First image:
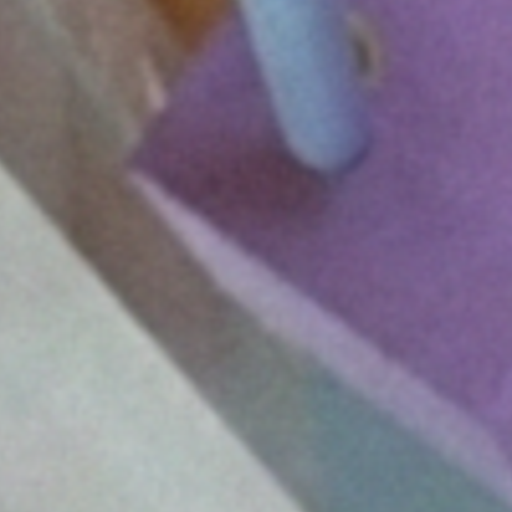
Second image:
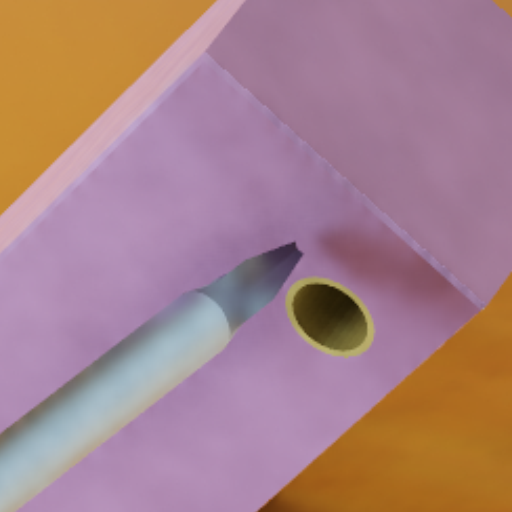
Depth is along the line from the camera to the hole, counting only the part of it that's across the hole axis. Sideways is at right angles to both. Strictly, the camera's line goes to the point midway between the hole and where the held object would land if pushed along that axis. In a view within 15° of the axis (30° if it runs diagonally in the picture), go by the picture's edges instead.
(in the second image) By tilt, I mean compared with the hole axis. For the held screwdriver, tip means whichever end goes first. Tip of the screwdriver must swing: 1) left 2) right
1
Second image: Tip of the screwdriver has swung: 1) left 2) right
2
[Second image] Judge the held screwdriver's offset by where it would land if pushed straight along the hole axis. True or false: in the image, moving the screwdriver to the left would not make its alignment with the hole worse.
False
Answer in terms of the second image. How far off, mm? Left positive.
5.6 mm
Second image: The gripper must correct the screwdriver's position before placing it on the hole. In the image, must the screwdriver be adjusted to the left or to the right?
To the right
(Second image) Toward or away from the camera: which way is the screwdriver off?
Toward the camera
